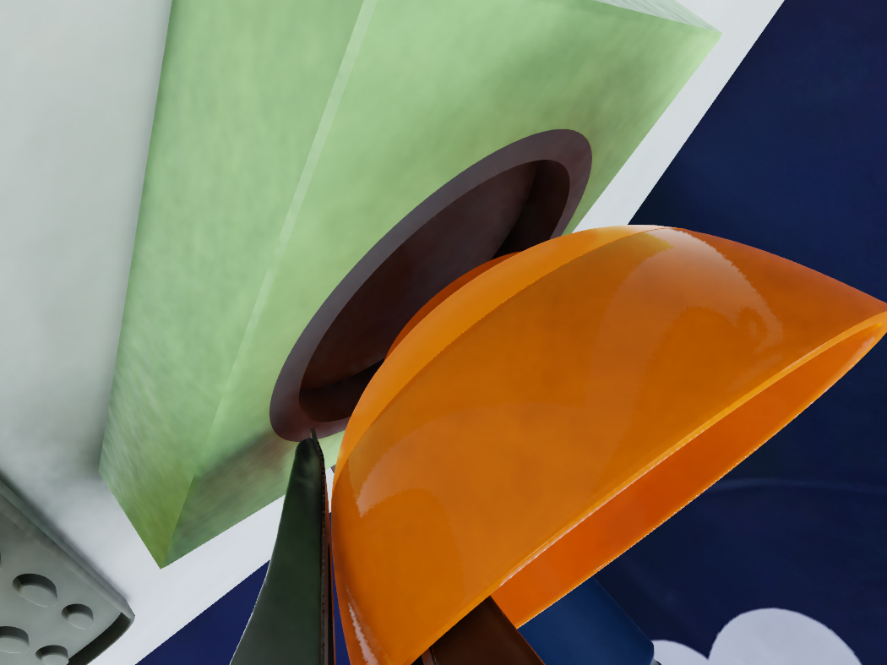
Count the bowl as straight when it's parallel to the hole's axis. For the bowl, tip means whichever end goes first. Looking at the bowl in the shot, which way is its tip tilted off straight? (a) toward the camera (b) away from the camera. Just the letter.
b
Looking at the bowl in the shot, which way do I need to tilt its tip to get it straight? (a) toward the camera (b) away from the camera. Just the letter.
a
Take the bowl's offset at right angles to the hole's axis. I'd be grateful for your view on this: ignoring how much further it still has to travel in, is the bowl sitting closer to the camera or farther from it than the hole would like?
farther
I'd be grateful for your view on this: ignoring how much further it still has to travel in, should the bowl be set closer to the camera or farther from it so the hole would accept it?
closer
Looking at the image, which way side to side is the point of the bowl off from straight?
Right
